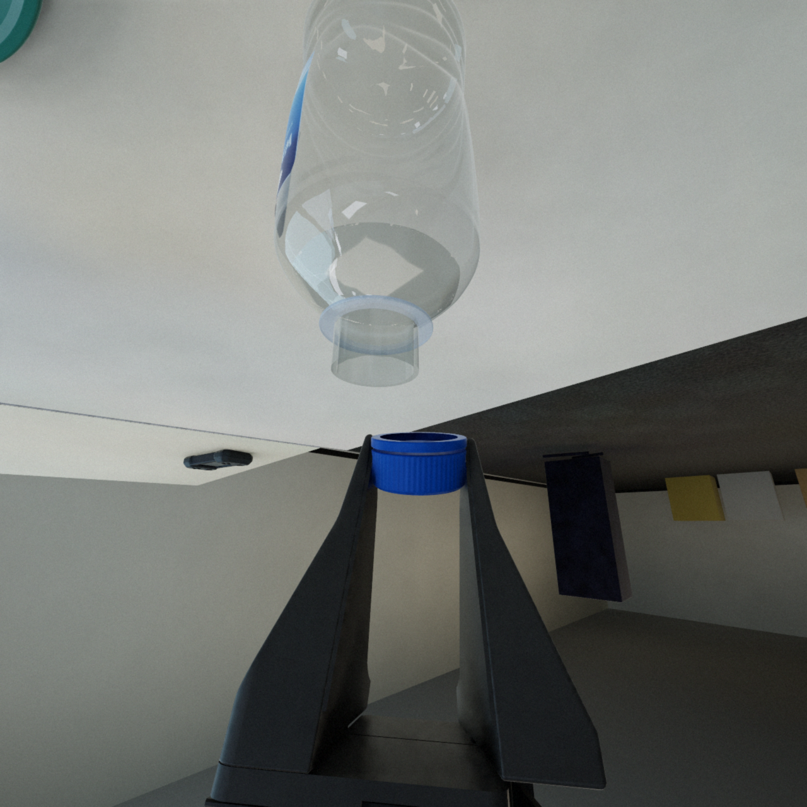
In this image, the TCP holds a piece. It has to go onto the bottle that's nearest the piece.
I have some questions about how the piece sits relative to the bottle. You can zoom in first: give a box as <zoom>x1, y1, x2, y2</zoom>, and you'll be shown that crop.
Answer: <zoom>270, 280, 500, 510</zoom>
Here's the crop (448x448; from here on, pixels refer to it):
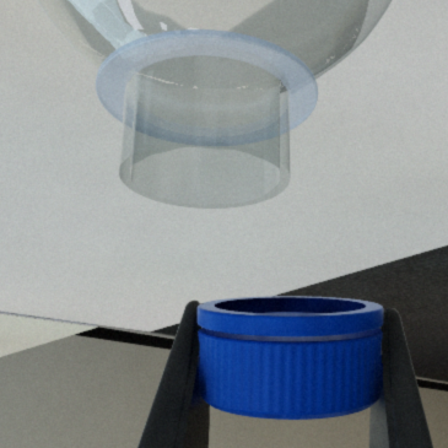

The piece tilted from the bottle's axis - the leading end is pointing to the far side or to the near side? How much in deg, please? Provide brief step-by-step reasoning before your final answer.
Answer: If it were straight, the piece would be seen about 77° from end-on
It's seen about 96° from end-on
Its rear end leans 96 - 77 = 19° to the far side, so its leading end points to the near side
Answer: 19° to the near side

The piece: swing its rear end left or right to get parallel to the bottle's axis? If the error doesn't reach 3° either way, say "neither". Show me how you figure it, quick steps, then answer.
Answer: Leading end at (289, 304)
10 mm back along its center line: (289, 365)
If it were straight, that would be at (290, 366)
The difference has a component of 0.8 px right
At about 6.19 px/mm, that's 0.8 / 6.19 = 0.1 mm
Its rear end leans asin(0.1 / 10) = 1° that way, so its leading end points left
Answer: neither

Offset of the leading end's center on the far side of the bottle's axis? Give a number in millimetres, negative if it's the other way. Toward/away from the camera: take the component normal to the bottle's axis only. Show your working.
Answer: Leading end at (289, 304), bottle at (205, 178)
Gap along the axis ≈ 12.9 mm
Pushed straight on, it lands at (289, 230)
Its miss has a component of 49.9 px to the far side
Scale that way ≈ 2.29 px/mm
Offset = 49.9 / 2.29 = 21.8 mm
Answer: 21.8

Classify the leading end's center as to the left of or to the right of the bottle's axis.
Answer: right

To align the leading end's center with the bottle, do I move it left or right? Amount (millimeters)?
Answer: 13.0 mm left
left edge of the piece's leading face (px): (197, 305)
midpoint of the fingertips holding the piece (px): (298, 321)
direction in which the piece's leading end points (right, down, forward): [0.00, -1.00, -0.02]
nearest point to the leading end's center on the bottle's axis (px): (202, 267)
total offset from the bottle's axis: 25.4 mm
